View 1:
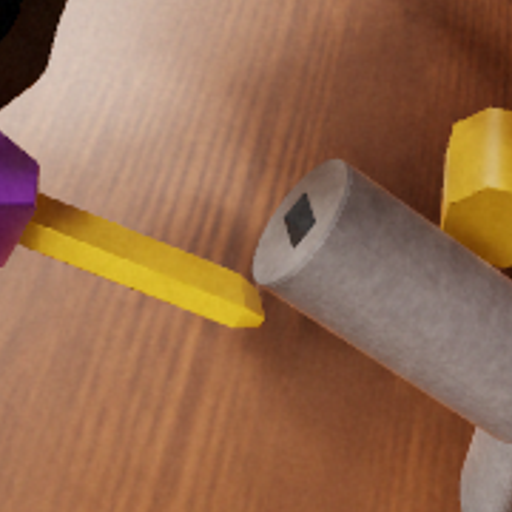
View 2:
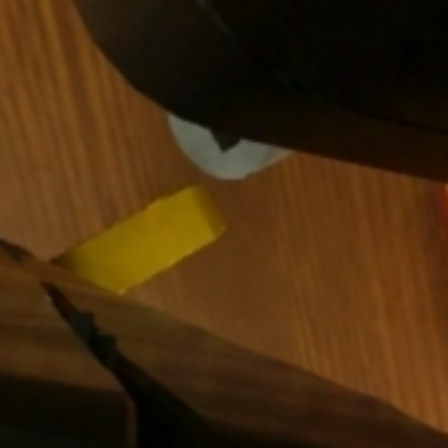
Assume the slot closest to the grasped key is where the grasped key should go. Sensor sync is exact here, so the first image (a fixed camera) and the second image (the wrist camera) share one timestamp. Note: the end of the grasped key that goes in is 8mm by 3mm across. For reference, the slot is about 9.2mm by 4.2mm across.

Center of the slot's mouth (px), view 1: (299, 220)
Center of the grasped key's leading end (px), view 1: (260, 309)
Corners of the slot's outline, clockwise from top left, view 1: (305, 191), (316, 223), (292, 250), (283, 217)
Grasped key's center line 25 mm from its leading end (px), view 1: (46, 224)
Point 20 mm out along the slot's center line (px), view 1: (160, 125)
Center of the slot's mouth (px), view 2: (214, 117)
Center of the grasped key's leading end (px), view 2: (212, 205)
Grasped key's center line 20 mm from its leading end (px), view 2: (93, 272)
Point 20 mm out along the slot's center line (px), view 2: (103, 169)
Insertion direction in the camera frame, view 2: [0.73, -0.34, 0.59]
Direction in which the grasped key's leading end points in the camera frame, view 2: [0.80, -0.41, 0.44]
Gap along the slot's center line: 0.5 mm
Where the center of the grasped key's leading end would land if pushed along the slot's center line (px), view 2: (215, 204)
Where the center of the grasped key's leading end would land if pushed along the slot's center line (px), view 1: (263, 311)
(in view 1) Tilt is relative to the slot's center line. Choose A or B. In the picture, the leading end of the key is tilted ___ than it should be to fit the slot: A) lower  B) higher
B
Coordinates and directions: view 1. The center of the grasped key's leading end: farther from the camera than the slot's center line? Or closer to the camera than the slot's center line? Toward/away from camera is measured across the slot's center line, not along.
Closer
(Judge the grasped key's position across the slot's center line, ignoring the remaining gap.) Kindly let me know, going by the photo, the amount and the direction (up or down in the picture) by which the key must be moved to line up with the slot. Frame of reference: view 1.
Up, 10.7 mm
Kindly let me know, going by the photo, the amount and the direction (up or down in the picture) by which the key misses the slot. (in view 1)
Down, 10.7 mm
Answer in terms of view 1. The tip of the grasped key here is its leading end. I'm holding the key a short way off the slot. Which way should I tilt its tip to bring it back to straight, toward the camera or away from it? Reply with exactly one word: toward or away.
away
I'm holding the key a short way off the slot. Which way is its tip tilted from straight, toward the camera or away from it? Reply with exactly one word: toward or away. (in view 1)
toward
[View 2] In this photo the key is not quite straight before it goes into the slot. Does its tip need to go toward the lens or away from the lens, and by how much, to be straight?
Away from the lens, 10.5°
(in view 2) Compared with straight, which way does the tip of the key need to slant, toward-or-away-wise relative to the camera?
Away from the camera
